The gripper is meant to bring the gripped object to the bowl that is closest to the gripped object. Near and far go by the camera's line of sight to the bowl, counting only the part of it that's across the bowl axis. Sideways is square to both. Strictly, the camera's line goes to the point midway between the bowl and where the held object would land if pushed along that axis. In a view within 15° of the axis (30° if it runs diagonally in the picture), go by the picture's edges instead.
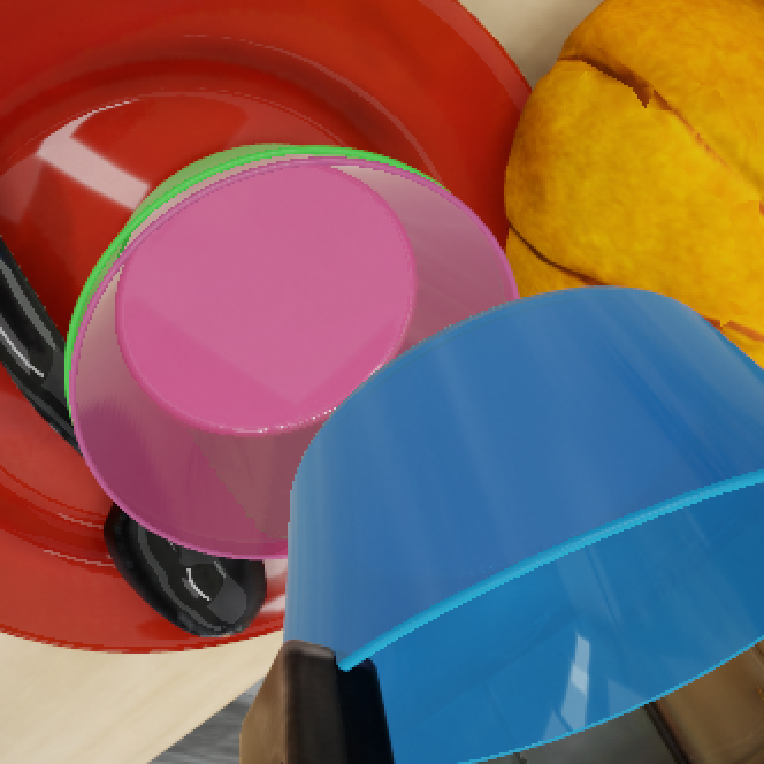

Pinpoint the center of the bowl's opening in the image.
(311, 388)
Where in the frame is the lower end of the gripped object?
(514, 454)
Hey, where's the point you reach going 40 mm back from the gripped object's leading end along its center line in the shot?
(587, 625)
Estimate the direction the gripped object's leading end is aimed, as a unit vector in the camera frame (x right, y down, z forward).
[-0.21, -0.77, 0.61]
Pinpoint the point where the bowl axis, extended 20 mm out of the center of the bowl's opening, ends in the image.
(333, 435)
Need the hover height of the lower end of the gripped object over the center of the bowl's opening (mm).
47.4 mm
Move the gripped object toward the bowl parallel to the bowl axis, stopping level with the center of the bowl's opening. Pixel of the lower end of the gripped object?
(430, 341)
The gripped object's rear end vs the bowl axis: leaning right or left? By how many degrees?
Left, 9°
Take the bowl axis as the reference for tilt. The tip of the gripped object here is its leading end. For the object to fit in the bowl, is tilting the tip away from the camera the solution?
Yes
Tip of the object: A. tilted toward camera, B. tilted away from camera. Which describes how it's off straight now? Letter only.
A
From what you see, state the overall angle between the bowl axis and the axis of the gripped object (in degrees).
14°
